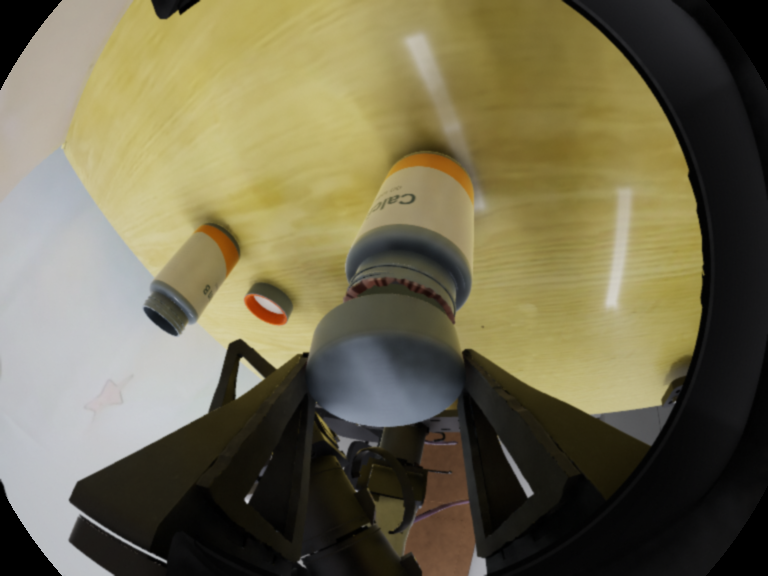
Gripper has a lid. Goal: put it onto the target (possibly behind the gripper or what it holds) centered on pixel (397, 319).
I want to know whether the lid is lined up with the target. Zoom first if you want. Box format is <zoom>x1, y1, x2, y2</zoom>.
<zoom>260, 200, 520, 460</zoom>
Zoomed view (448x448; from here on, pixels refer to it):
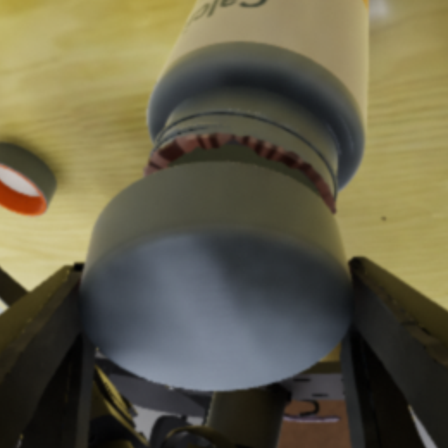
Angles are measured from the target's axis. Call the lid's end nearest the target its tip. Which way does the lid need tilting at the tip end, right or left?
Right
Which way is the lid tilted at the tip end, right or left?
Left
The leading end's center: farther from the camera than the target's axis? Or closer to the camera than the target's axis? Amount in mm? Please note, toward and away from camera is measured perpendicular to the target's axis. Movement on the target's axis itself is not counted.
Farther, 5 mm
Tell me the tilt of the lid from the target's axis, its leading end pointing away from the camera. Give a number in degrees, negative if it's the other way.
15
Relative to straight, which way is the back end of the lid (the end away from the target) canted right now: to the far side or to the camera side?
Camera side
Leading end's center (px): (216, 262)
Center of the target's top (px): (236, 205)
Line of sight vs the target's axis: 55°
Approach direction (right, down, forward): [0.23, -0.73, 0.64]
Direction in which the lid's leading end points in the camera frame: [0.00, -0.58, 0.82]
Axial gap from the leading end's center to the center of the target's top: 11 mm
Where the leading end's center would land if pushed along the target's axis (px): (228, 217)
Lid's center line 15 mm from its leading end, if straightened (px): (197, 330)
